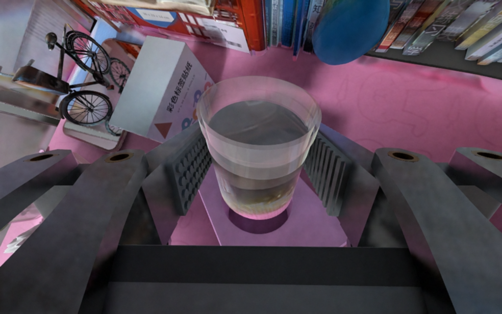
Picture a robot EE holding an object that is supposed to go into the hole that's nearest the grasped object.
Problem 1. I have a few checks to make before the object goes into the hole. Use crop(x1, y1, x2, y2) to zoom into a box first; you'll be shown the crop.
crop(170, 100, 360, 290)
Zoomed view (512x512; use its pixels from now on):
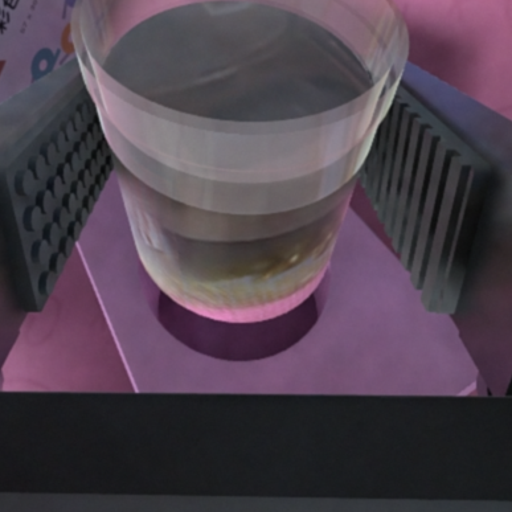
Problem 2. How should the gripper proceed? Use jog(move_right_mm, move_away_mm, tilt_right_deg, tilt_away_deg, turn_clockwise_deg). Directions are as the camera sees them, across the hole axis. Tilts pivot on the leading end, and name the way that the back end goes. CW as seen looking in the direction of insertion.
jog(-0.5, -2.7, -3, -1, 0)
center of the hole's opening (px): x=232, y=255
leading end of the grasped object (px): x=230, y=222
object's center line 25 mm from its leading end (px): x=232, y=159
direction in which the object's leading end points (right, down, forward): [0.01, 0.66, 0.75]
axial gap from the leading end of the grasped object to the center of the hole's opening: 13.0 mm
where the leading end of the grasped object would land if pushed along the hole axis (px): x=232, y=246
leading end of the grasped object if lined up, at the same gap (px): x=229, y=231
